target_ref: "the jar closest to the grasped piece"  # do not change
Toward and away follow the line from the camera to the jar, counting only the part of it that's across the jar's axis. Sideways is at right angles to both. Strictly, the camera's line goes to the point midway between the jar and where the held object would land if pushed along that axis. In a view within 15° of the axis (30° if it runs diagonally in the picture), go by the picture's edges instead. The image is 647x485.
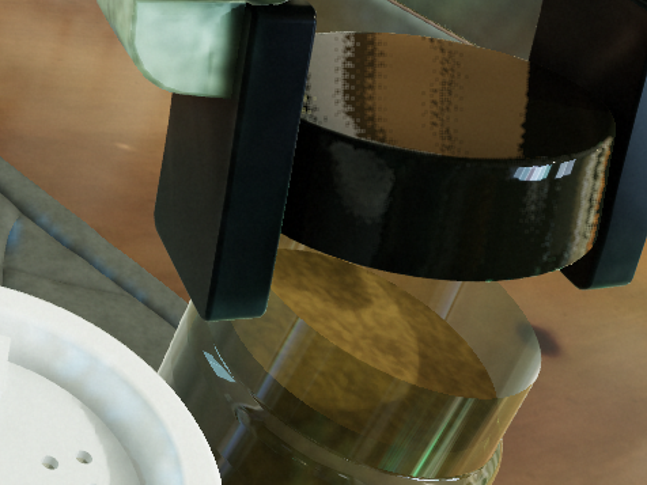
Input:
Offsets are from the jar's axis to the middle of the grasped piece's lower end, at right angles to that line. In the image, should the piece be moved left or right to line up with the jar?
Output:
Right
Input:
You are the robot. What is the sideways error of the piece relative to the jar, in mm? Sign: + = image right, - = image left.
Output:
-2.8 mm
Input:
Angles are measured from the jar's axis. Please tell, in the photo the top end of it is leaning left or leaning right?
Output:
left
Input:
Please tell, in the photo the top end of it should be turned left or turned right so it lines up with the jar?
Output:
right
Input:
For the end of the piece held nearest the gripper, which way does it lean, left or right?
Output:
left
